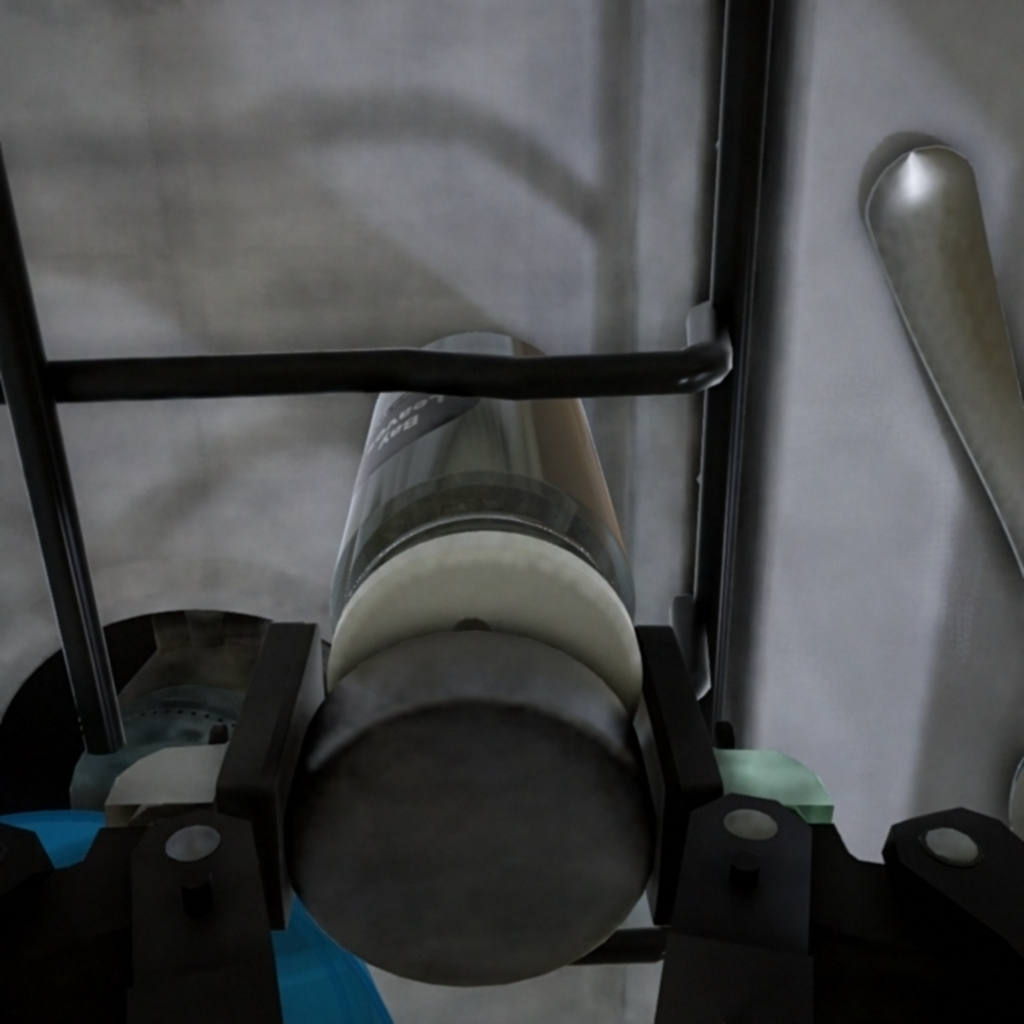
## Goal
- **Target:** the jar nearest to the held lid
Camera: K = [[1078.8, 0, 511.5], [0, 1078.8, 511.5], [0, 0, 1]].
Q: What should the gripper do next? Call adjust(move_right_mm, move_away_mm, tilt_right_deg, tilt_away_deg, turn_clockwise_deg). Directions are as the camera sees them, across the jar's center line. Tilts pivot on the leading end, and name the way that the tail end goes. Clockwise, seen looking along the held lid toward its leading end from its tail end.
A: adjust(2.0, -12.0, 1, 1, 0)

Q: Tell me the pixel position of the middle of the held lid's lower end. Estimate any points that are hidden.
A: (471, 777)

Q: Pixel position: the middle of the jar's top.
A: (485, 692)

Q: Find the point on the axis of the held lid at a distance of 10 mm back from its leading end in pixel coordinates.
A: (470, 829)

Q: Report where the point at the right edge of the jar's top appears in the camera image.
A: (644, 688)

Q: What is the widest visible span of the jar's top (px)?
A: 315 px

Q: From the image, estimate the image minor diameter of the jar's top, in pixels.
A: 265 px

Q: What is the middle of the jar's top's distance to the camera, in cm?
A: 13.5 cm

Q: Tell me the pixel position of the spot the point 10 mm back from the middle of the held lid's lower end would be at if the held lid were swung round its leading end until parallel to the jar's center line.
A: (472, 830)

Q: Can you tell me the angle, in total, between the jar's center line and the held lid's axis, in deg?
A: 1°
